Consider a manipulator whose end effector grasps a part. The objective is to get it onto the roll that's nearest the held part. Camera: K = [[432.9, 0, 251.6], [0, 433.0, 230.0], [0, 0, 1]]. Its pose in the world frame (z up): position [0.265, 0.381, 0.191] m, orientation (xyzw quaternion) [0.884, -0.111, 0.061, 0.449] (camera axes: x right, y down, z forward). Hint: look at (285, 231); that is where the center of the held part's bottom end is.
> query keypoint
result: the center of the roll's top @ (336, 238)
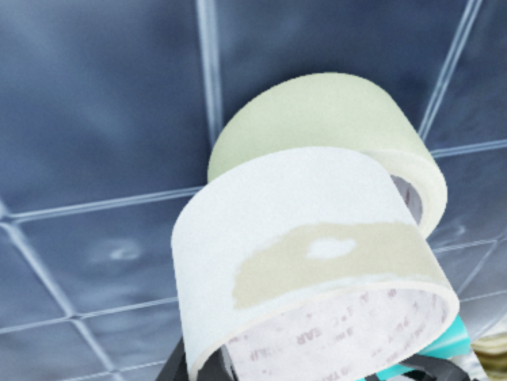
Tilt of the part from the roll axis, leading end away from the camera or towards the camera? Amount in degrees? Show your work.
Leading end at (285, 231)
30 mm back along its center line: (307, 301)
If it were straight, that would be at (307, 301)
The difference has a component of 0.5 px away from the camera
At about 1.3 px/mm, that's 0.5 / 1.3 = 0.4 mm
Its tail end leans asin(0.4 / 30) = 1° that way, so its leading end points towards the camera
So: towards, 1 degree
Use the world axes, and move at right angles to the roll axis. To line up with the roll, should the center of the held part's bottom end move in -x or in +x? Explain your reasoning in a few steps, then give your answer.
Move right ≈ 18.3 mm, along [0.99, 0.17, 0.00]
Move away from the camera ≈ 25.1 mm, along [0.17, -0.99, 0.00]
x: 18.3 × 0.99 + 25.1 × 0.17 = 22.4 mm
So: +x
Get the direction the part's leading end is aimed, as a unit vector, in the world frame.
[0.00, 0.01, -1.00]
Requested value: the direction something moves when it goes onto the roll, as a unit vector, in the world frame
[0.00, 0.00, -1.00]
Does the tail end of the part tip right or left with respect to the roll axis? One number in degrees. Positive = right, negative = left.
0
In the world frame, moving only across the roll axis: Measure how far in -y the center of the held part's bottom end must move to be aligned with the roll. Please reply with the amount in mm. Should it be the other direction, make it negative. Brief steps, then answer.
Move right ≈ 18.3 mm, along [0.99, 0.17, 0.00]
Move away from the camera ≈ 25.1 mm, along [0.17, -0.99, 0.00]
y: 18.3 × 0.17 + 25.1 × -0.99 = -21.7 mm
So: 21.7
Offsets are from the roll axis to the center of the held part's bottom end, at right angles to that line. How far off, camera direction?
25.1 mm too close to the camera.
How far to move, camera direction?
25.1 mm away from the camera.
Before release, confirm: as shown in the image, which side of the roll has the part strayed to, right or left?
Left
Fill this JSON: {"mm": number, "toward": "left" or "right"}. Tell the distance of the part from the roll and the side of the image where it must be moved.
{"mm": 18.3, "toward": "right"}
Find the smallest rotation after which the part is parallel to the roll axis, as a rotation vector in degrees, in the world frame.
[-1, 0, 0]
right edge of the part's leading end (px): (394, 191)
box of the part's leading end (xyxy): [171, 145, 394, 289]
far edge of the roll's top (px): (350, 286)
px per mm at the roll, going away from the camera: 1.2
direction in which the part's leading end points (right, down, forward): [-0.21, -0.79, 0.58]
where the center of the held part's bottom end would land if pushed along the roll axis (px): (281, 221)
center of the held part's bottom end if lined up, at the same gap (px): (340, 247)
